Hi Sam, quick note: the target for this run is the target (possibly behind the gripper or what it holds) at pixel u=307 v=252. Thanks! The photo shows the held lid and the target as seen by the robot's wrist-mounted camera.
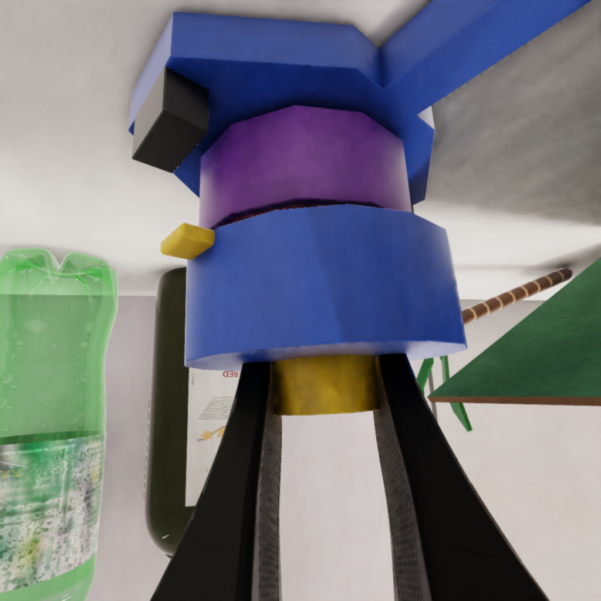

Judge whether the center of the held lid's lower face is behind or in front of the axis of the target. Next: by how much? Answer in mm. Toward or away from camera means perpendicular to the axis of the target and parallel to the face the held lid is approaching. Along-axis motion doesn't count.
in front, 3.2 mm

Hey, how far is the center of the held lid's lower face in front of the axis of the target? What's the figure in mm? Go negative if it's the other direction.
3.2

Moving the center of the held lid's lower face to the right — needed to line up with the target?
no

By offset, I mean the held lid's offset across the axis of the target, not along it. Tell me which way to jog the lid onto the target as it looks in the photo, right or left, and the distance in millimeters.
Left, 2.5 millimeters

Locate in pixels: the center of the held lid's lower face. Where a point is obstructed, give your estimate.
[316, 266]

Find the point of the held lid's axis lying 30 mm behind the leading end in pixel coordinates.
[324, 373]

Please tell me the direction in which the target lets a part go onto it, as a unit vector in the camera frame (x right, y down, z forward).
[-0.04, -0.97, 0.24]

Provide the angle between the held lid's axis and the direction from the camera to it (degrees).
70.9°

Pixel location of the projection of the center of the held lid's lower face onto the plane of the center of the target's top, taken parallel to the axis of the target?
[315, 248]
